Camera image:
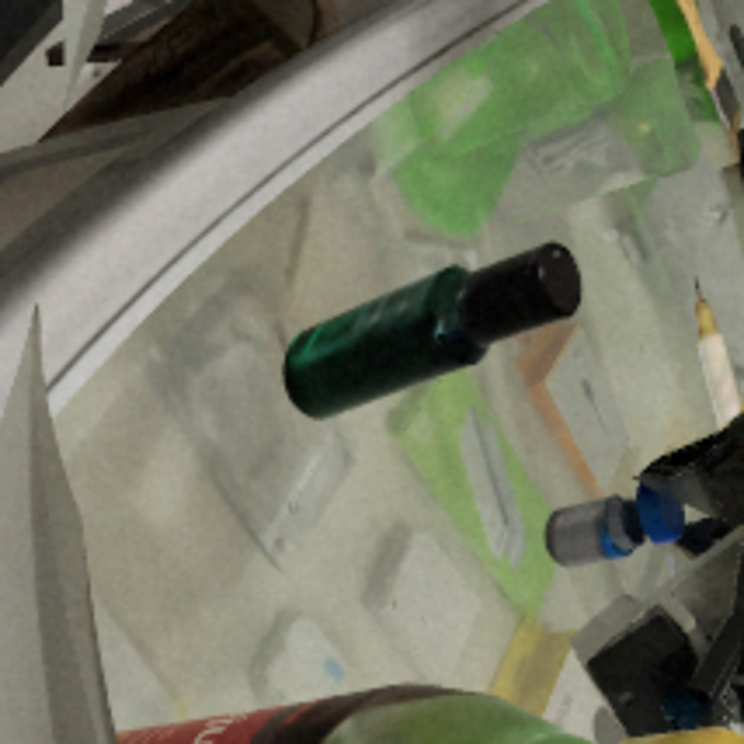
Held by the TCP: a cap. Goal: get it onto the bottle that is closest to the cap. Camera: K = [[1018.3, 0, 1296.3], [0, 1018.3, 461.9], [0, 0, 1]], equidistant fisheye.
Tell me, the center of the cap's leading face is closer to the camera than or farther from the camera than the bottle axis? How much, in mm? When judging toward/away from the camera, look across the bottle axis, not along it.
Hard to tell from this view: somewhere between 9.0 mm closer and 3.0 mm farther. I'd look again from closer, or from another side.
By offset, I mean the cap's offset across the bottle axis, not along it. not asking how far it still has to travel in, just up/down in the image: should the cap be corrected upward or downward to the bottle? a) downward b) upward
a
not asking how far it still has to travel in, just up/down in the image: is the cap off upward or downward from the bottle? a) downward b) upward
b
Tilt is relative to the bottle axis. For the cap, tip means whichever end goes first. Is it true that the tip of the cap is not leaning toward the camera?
No
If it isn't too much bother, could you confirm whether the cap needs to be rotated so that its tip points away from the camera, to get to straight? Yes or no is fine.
Yes
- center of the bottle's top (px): (634, 522)
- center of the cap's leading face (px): (651, 512)
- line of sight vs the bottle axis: 57 degrees
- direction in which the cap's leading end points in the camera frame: [-0.95, 0.23, -0.20]
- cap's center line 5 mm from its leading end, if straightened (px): (661, 510)
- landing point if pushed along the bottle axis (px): (634, 516)
